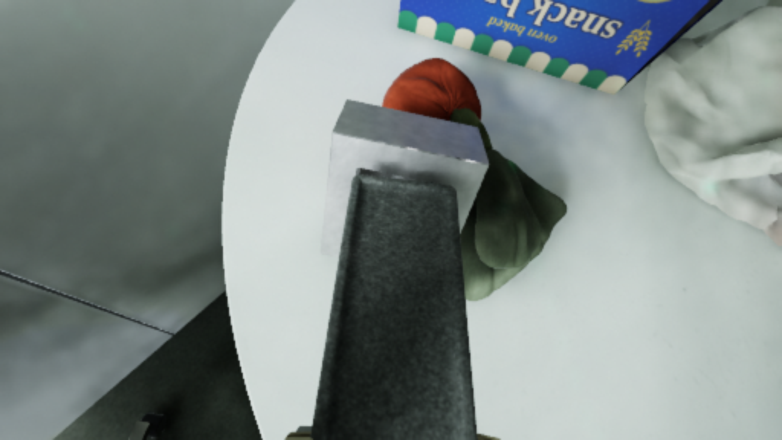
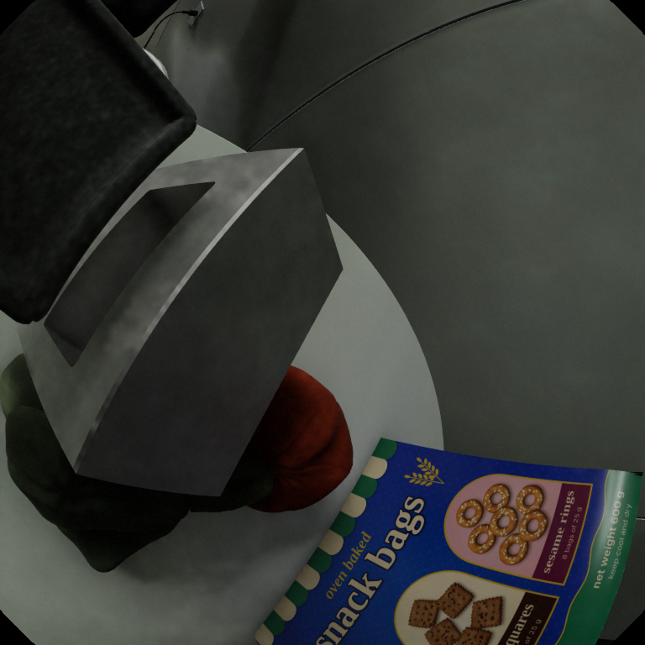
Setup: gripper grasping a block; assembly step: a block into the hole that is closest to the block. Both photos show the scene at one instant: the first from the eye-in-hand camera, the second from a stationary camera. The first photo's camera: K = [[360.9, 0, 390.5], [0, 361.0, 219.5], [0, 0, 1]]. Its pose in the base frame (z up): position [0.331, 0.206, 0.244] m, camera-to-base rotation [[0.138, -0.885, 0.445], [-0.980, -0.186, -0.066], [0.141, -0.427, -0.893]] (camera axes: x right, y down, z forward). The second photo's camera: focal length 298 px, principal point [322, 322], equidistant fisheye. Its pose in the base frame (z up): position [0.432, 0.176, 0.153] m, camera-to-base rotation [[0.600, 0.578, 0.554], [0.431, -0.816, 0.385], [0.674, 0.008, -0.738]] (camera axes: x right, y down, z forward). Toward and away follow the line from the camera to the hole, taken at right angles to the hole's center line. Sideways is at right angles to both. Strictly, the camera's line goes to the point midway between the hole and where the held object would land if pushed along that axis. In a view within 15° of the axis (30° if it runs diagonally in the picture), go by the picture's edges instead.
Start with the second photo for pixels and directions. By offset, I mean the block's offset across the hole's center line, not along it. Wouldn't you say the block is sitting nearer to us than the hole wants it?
Yes

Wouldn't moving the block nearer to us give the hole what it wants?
No

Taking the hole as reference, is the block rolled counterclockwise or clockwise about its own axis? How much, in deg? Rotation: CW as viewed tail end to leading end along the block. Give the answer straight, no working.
Counterclockwise, 3°

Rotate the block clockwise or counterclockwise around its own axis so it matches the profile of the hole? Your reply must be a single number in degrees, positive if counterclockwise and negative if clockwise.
-3

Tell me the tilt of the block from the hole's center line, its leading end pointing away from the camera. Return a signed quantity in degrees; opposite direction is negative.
-12

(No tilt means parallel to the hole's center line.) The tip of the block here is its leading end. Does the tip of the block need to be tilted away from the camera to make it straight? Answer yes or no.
yes

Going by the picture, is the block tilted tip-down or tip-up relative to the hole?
tip-up

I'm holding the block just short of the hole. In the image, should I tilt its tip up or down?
Down

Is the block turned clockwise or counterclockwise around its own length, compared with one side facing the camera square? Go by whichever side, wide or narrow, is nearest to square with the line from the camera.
Counterclockwise
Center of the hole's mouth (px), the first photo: [399, 204]
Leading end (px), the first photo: [401, 200]
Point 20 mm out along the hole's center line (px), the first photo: [398, 228]
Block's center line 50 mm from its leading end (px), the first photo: [397, 292]
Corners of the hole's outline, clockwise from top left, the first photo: [356, 167], [456, 187], [437, 236], [348, 219]
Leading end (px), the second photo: [103, 224]
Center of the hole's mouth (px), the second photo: [113, 255]
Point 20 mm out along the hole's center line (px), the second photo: [61, 197]
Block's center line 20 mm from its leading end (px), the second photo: [39, 163]
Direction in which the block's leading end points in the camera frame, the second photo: [0.47, 0.52, 0.72]
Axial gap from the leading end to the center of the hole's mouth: 10.0 mm
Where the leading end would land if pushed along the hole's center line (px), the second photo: [131, 255]
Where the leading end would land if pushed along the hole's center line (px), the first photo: [401, 189]
